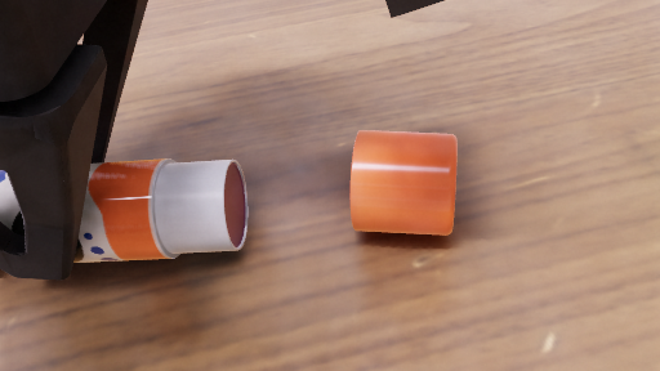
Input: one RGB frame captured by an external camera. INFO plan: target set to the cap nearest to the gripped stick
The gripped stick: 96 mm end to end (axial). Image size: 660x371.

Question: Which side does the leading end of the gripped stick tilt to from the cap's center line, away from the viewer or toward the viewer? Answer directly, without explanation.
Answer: away

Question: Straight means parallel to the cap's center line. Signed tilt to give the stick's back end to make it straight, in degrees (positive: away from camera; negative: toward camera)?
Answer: +6°

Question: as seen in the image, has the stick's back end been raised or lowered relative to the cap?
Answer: it's been lowered.

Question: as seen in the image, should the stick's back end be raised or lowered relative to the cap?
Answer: it should be raised.

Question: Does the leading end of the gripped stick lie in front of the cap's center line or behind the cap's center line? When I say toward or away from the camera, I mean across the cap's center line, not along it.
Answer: in front

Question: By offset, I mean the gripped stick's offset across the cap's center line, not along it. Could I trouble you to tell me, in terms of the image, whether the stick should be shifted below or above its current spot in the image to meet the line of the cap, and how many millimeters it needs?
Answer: Above, 8.3 mm
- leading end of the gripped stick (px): (237, 204)
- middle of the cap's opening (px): (358, 180)
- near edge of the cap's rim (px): (351, 178)
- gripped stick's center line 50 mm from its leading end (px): (59, 214)
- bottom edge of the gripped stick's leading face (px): (239, 250)
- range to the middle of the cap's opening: 14.5 cm
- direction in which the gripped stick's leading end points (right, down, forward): [0.99, -0.06, -0.09]
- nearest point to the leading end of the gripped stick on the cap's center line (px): (249, 175)
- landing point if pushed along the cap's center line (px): (351, 211)
